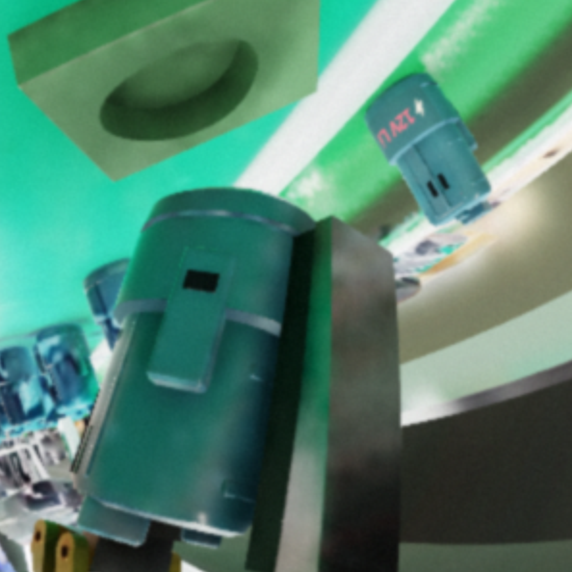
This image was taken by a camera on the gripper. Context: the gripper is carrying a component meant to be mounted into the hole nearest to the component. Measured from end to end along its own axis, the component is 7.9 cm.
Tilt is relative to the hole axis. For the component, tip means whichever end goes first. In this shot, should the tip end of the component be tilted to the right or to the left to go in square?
It should be tilted to the left.
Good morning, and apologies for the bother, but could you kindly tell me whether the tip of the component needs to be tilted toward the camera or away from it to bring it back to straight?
Toward
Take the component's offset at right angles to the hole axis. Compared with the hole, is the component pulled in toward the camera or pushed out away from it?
Pushed out
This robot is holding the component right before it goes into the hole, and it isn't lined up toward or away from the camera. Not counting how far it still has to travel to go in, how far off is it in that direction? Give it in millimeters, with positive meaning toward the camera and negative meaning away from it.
-3 mm
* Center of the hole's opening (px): (184,96)
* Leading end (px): (239,230)
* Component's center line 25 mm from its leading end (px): (217,318)
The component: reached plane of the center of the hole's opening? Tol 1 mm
No
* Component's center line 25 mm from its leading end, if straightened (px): (279,319)
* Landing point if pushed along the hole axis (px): (183,102)
